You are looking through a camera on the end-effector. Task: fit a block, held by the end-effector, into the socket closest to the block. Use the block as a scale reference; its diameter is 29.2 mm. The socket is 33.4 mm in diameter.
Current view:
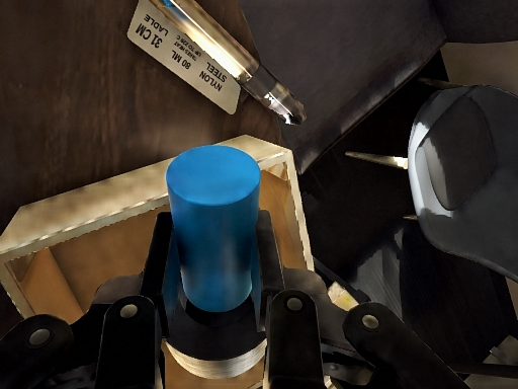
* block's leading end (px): (218,281)
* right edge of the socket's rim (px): (255,283)
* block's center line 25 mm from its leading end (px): (216,243)
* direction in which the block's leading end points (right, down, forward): [-0.06, 0.74, 0.67]
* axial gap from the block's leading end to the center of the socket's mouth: 6.4 mm
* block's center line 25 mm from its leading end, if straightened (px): (216,254)
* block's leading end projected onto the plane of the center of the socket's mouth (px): (218,287)
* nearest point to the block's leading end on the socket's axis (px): (217,281)

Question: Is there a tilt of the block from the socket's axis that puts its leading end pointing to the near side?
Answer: yes

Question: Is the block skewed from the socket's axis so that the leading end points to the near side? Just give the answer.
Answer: yes

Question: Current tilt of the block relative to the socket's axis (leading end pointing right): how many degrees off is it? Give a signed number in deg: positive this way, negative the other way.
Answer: -1

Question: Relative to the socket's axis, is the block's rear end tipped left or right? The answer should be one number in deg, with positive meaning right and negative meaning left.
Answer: 1
